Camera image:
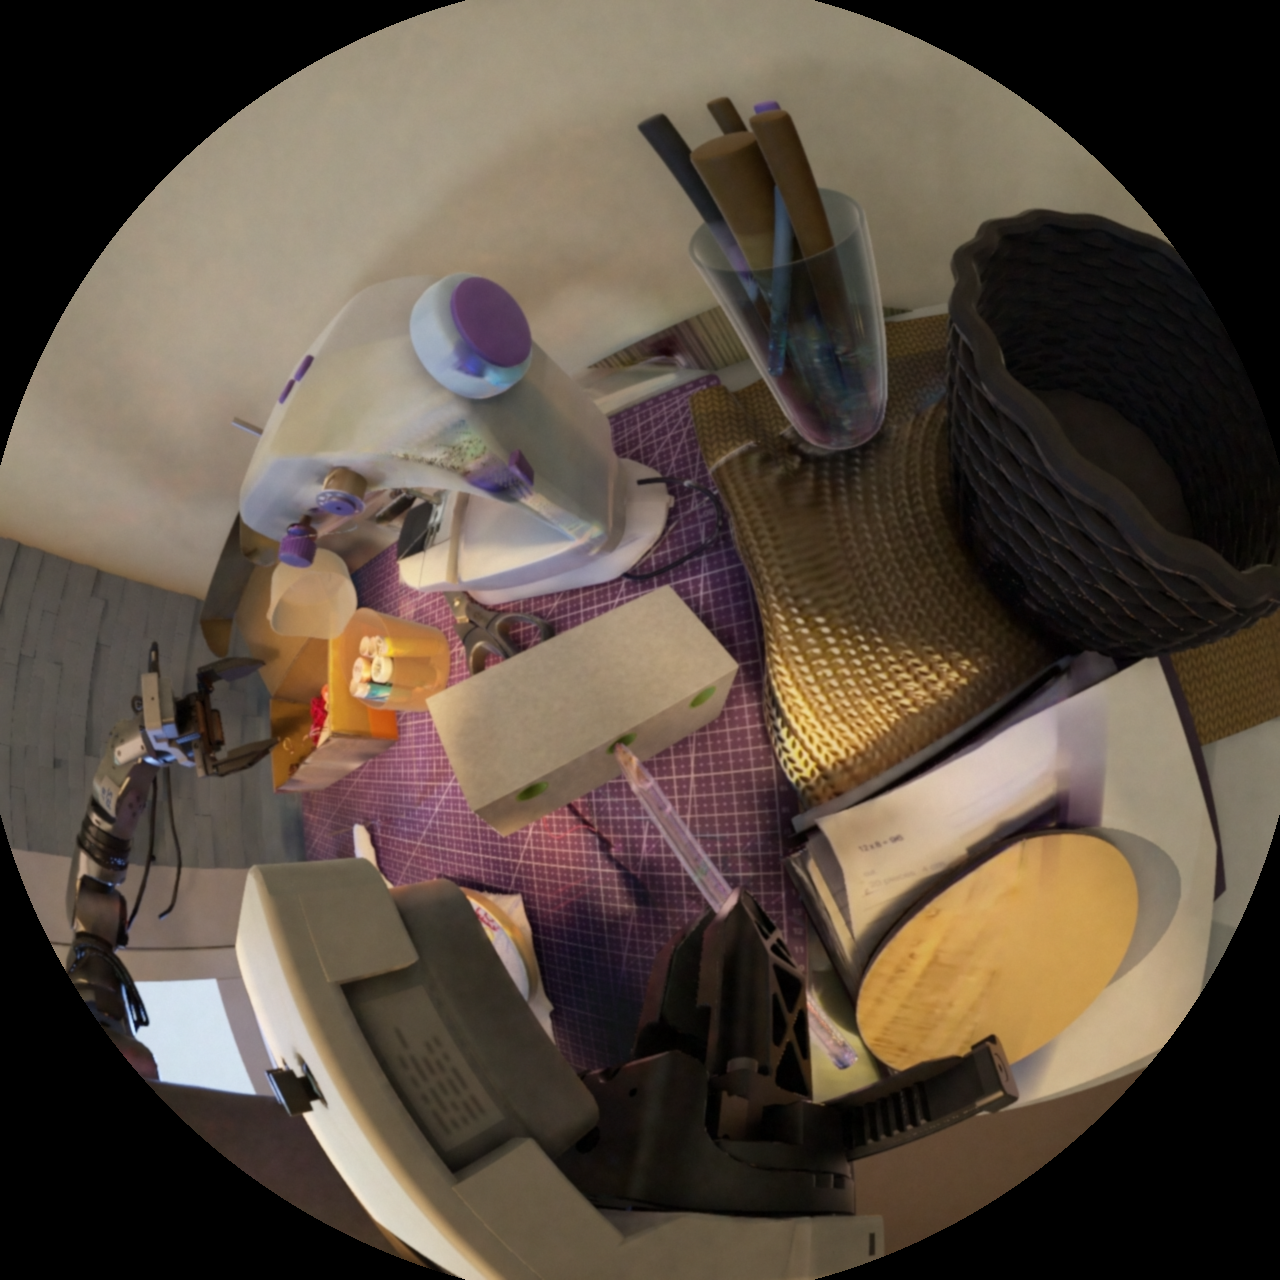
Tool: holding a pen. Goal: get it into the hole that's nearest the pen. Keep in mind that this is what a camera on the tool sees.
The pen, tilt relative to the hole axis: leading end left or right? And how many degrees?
0.1° right
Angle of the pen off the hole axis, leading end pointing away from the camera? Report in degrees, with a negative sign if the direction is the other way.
-0.4
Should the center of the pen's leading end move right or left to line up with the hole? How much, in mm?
1.6 mm right
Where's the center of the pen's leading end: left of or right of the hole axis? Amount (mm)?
1.6 mm left
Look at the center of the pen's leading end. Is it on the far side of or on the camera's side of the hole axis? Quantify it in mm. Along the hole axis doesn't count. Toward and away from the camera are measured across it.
9.9 mm to the camera's side
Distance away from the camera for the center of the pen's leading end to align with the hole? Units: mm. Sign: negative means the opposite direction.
9.9
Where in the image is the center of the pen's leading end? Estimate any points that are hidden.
[615, 743]
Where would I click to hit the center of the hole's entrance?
[621, 743]
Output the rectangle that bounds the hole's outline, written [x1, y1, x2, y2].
[608, 734, 634, 752]
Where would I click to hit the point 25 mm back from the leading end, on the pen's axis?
[654, 801]
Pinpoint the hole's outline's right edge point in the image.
[634, 735]
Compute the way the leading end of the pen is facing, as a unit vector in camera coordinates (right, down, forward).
[-0.53, -0.70, 0.47]
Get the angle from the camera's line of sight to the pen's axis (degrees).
70.6
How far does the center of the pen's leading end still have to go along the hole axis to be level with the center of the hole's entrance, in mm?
2.3 mm
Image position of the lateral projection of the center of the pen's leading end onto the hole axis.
[624, 748]
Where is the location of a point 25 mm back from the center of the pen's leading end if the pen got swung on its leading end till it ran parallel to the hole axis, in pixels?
[654, 801]
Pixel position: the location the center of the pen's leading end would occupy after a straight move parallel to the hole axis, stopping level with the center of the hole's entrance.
[612, 738]
